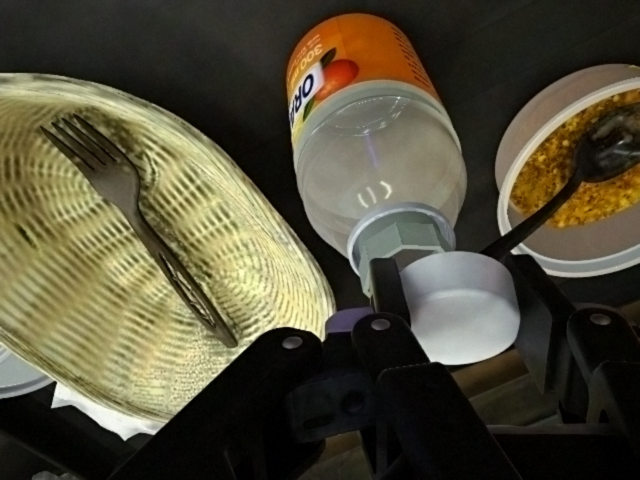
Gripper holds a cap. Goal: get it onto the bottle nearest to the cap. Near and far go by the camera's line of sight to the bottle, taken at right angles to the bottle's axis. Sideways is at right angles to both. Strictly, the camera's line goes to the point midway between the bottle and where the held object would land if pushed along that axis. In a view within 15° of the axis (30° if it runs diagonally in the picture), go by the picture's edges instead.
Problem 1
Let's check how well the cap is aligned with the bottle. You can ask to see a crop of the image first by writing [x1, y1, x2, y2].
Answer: [260, 90, 570, 400]
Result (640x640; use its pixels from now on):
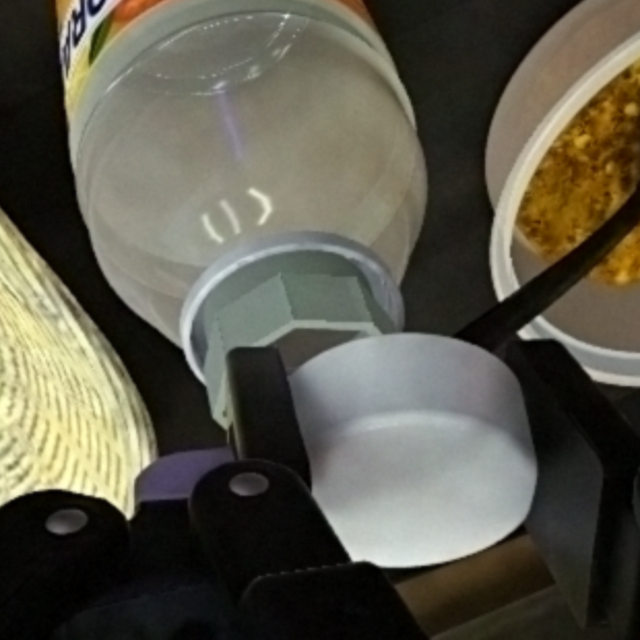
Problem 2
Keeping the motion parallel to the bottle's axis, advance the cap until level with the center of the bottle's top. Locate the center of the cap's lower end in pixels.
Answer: x=380, y=377
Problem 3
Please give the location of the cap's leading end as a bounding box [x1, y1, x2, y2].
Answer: [269, 331, 524, 489]
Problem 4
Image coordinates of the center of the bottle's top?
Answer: x=312, y=393
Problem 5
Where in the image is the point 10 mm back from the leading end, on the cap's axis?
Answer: x=402, y=476
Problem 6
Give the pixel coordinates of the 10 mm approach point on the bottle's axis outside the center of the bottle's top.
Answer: x=328, y=444
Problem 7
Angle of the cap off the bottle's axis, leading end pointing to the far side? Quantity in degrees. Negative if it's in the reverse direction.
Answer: -3
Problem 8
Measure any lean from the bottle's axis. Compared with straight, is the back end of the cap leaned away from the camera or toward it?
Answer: Away from the camera
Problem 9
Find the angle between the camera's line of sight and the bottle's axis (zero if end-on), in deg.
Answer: 46
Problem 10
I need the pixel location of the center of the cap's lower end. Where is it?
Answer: x=395, y=416
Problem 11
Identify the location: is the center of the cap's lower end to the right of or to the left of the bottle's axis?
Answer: right
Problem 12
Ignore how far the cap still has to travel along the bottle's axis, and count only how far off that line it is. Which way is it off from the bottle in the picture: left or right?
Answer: Right
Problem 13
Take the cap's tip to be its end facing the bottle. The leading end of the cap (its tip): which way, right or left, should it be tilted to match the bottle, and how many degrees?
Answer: Left, 11°
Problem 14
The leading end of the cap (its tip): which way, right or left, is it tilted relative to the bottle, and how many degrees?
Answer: Right, 11°
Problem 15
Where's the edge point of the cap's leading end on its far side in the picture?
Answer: x=418, y=486
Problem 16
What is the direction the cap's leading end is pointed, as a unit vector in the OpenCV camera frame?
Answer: [0.06, -0.72, 0.69]
